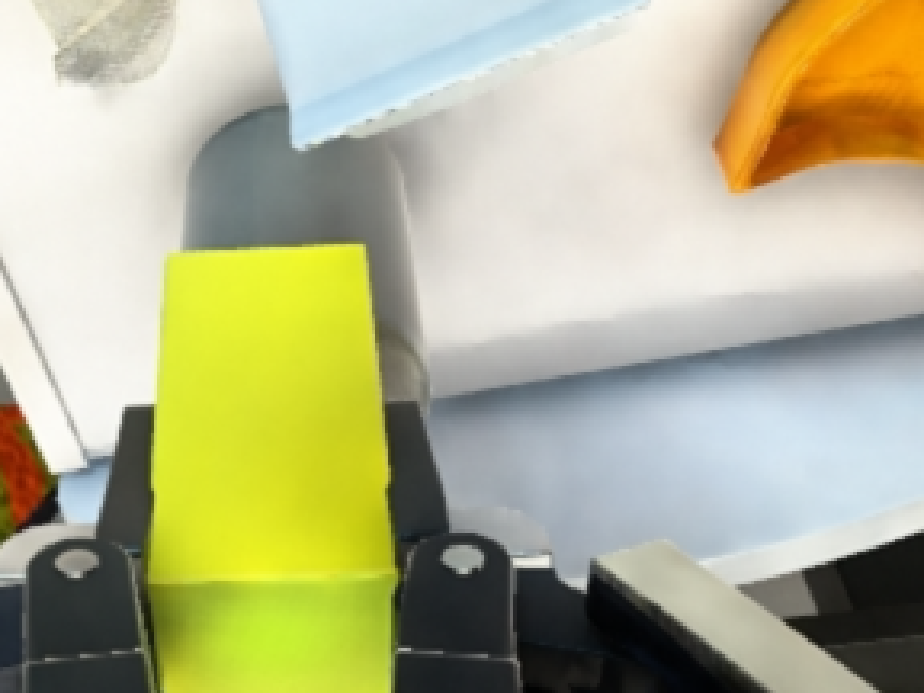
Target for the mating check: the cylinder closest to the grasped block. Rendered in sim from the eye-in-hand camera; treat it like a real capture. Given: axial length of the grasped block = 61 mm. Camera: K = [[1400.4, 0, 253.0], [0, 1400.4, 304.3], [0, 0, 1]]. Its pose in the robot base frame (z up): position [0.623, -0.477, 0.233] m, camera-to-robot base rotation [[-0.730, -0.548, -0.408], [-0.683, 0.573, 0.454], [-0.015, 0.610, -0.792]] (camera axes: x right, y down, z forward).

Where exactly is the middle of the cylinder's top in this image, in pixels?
[297, 401]
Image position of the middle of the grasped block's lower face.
[269, 319]
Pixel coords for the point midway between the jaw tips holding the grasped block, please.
[274, 475]
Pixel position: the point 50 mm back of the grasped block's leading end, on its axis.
[275, 581]
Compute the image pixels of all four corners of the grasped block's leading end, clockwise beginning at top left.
[164, 250], [365, 240], [366, 383], [182, 391]
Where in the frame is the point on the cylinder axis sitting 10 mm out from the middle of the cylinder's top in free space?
[298, 443]
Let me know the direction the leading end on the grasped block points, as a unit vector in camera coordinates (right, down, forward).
[-0.01, -0.66, 0.75]
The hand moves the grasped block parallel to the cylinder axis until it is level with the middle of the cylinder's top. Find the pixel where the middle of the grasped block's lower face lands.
[269, 308]
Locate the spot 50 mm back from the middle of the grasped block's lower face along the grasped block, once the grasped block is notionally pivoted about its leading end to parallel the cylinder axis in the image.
[267, 565]
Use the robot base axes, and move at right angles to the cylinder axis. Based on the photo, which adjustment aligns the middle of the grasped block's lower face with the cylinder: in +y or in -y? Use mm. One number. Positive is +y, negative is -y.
10.8
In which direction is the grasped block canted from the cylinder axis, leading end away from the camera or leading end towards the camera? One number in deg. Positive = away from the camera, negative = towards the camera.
-3
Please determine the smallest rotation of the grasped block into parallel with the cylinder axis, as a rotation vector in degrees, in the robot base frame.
[2, 3, 0]
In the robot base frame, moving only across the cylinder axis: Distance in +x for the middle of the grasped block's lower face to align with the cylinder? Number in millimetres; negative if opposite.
-16.5
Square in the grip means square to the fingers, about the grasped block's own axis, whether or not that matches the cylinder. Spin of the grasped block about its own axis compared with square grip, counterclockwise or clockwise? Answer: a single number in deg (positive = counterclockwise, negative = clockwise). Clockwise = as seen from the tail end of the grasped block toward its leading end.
1
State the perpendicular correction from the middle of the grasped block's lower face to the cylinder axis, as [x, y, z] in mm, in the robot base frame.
[-16.5, 10.8, 0.0]
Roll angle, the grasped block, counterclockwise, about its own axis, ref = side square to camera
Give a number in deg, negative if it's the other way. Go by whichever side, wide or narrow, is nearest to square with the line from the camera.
2
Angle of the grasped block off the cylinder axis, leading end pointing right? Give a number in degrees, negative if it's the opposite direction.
-1
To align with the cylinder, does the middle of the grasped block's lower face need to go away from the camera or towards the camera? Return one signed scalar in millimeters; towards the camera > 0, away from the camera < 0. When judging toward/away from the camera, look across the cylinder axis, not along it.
-19.3
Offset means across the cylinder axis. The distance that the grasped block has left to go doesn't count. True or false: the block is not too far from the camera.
True
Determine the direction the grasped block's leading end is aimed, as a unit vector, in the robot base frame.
[0.06, -0.03, -1.00]
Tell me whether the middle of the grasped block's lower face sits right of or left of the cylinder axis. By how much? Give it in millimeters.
left, 4.4 mm
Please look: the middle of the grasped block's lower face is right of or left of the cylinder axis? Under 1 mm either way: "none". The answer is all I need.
left
